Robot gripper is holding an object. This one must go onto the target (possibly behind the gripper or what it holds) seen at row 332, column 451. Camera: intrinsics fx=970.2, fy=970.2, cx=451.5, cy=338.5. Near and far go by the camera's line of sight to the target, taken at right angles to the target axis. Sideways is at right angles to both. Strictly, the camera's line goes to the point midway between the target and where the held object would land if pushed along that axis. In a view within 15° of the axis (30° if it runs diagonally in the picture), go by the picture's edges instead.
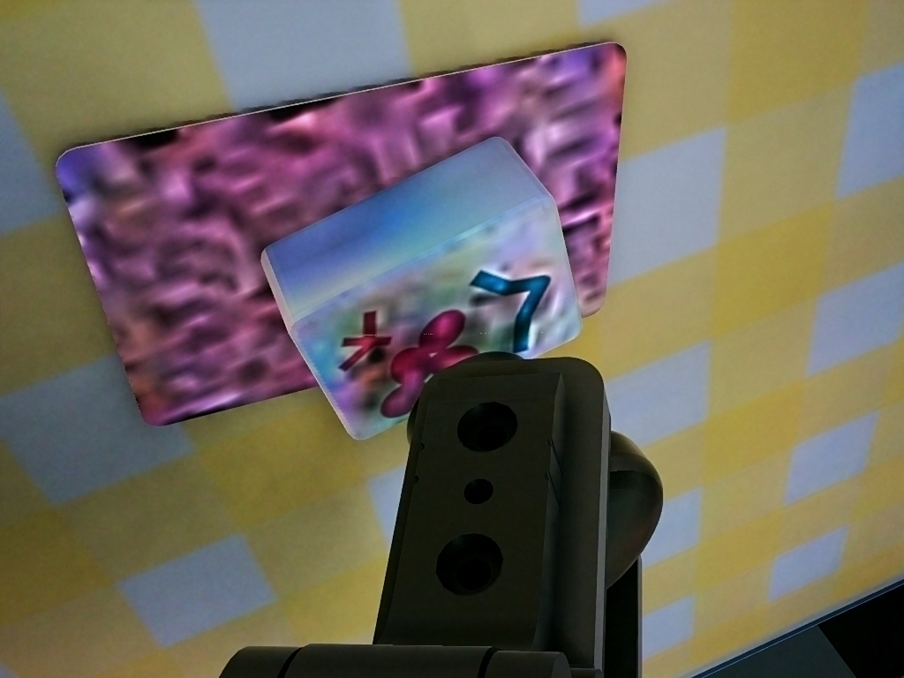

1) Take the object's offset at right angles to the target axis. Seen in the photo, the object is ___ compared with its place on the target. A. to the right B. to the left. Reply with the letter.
B

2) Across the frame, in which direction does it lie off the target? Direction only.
left

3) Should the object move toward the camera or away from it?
toward

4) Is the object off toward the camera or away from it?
away

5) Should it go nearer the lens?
Yes

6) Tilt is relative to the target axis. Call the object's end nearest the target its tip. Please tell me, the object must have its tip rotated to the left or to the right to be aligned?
To the right.
